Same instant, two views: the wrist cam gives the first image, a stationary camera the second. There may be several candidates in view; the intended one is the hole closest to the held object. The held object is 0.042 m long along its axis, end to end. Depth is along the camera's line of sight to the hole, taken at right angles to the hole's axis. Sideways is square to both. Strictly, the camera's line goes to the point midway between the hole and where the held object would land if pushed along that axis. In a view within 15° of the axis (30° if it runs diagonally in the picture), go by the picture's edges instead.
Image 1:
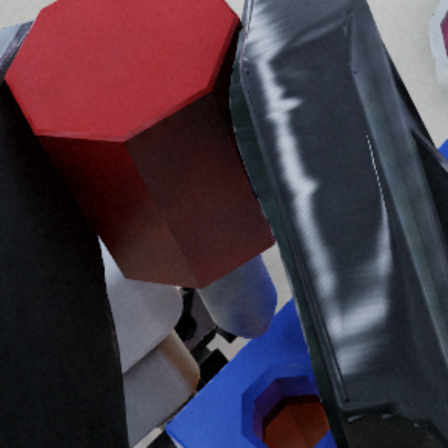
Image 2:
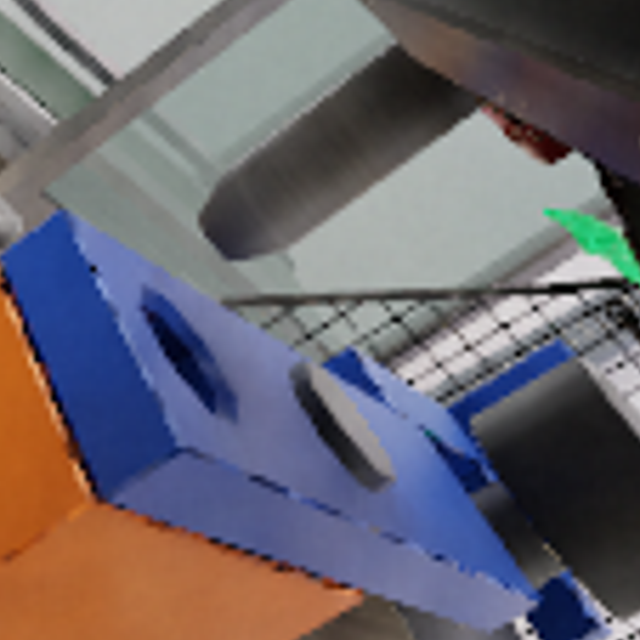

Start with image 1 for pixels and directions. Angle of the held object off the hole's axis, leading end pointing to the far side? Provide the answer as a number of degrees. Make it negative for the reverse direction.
-1
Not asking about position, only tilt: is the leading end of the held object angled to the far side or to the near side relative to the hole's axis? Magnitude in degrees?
1° to the near side
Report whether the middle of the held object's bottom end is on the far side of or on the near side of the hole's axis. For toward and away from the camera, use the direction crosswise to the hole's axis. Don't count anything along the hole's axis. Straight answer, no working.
far side
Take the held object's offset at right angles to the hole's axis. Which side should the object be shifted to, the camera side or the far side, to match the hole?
The camera side, 8.0 mm.
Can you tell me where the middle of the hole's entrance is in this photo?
(290, 410)
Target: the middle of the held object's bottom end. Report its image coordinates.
(252, 321)
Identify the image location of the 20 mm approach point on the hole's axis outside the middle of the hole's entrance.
(246, 314)
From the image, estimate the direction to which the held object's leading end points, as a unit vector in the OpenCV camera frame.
[0.26, 0.63, 0.73]
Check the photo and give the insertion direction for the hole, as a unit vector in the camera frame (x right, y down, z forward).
[0.24, 0.62, 0.75]
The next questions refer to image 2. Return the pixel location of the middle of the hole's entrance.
(187, 352)
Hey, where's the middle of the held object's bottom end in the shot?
(214, 241)
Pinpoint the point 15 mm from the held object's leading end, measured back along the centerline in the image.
(371, 123)
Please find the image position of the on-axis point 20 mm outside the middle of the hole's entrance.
(423, 190)
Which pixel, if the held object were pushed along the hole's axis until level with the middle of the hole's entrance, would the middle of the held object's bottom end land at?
(161, 278)
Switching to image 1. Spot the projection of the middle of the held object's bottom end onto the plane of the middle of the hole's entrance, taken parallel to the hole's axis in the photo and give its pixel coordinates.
(263, 345)
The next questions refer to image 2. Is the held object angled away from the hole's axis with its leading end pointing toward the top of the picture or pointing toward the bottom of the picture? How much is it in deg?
1° down
